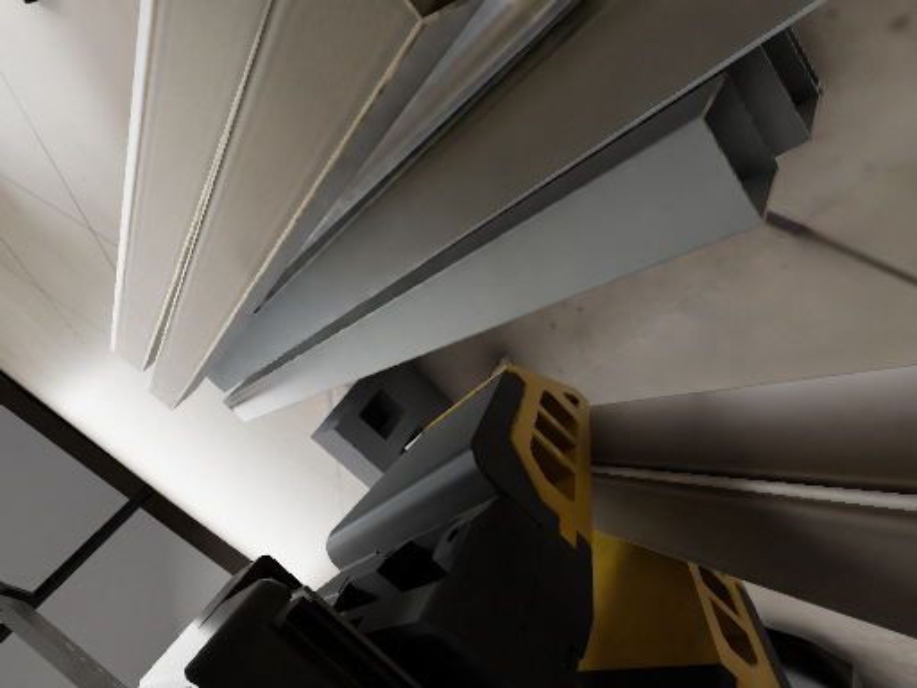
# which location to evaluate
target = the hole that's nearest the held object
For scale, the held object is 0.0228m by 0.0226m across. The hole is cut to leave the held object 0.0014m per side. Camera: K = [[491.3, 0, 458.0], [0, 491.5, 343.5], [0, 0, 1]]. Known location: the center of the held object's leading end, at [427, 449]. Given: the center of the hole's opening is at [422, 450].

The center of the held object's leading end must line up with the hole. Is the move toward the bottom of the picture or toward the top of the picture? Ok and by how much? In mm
0.3 mm up
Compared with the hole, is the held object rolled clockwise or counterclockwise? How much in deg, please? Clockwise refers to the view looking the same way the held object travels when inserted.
10° clockwise
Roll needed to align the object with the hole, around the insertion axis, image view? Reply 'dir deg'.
ccw 10
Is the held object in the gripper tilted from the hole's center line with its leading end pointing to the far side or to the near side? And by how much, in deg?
20° to the far side
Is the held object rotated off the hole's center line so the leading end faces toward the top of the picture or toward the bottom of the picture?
Up
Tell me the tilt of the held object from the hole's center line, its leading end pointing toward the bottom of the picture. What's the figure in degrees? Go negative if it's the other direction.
-3
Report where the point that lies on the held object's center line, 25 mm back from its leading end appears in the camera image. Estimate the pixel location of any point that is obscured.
[435, 450]
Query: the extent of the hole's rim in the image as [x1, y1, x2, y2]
[399, 424, 443, 476]
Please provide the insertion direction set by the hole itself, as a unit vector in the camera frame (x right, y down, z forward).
[-0.56, 0.26, 0.79]
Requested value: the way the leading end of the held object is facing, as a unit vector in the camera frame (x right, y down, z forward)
[-0.26, 0.18, 0.95]
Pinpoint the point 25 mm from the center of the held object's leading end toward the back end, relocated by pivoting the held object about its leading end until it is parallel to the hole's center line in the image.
[447, 446]
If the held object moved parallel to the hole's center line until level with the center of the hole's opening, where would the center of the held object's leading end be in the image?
[421, 450]
